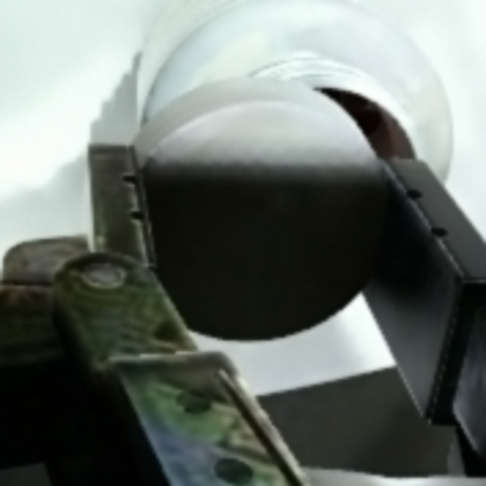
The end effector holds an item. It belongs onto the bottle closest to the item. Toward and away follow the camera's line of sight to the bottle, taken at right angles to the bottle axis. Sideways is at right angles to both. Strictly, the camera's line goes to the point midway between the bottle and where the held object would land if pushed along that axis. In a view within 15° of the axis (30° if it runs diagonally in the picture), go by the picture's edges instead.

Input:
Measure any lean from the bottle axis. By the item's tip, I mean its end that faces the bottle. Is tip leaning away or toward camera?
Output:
toward
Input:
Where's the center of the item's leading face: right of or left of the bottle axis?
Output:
Left
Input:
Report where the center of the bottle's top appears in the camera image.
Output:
(317, 183)
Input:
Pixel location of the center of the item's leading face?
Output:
(243, 196)
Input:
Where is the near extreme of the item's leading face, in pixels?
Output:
(186, 91)
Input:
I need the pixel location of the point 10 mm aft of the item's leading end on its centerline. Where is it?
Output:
(255, 226)
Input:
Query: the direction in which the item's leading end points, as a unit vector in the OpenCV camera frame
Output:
[0.04, -0.40, 0.92]
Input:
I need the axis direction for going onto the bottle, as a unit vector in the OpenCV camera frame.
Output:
[0.12, -0.23, 0.97]
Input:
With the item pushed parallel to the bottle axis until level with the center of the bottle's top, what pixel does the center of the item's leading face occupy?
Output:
(238, 185)
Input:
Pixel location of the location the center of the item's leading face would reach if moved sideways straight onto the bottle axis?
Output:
(324, 195)
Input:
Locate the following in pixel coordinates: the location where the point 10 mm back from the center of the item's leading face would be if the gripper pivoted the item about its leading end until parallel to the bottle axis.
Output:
(250, 215)
